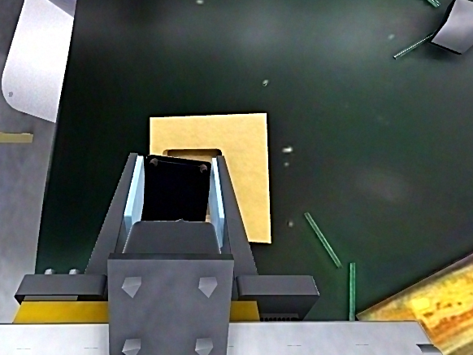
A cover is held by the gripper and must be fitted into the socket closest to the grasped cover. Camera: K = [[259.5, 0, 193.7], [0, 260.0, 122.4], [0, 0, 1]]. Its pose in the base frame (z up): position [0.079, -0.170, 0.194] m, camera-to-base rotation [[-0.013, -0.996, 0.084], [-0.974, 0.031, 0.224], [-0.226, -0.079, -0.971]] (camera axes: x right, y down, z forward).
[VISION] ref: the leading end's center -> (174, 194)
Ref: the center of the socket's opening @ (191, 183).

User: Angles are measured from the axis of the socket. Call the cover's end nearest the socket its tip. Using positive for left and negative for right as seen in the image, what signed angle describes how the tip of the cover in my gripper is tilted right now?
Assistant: 15°
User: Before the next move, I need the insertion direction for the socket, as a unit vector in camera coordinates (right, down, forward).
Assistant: [0.23, 0.08, 0.97]
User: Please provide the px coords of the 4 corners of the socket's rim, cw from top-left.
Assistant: (162, 149), (222, 148), (223, 220), (162, 216)
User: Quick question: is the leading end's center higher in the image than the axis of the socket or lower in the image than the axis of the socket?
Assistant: Lower
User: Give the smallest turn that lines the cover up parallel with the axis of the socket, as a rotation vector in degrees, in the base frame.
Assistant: [-15, 4, 0]
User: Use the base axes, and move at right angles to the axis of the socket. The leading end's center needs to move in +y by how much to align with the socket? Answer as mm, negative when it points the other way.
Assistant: -4
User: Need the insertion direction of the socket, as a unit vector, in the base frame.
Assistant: [0.00, 0.00, -1.00]
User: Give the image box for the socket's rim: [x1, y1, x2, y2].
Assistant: [162, 148, 223, 220]
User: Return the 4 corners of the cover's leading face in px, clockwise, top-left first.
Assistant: (146, 153), (213, 162), (203, 236), (136, 227)
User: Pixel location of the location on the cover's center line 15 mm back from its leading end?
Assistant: (173, 201)
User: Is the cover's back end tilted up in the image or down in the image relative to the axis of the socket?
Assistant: Down
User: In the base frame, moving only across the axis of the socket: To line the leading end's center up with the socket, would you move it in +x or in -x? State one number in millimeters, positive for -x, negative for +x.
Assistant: -3
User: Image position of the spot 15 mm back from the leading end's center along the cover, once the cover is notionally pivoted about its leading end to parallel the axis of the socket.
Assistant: (166, 199)
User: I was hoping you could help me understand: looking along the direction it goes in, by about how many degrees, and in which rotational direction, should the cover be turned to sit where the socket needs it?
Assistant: 9° counterclockwise
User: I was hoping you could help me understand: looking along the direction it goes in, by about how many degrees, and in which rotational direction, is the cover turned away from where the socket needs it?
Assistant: 9° clockwise
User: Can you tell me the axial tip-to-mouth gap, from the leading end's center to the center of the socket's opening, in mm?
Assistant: 26 mm
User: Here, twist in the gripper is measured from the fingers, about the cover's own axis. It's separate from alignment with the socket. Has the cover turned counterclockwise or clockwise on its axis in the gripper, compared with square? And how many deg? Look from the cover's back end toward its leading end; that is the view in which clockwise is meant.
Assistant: Clockwise, 6°
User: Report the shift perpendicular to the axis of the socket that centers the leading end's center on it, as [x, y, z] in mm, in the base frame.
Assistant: [3.0, -3.9, 0.0]
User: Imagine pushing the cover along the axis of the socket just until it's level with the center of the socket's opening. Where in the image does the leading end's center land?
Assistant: (186, 187)
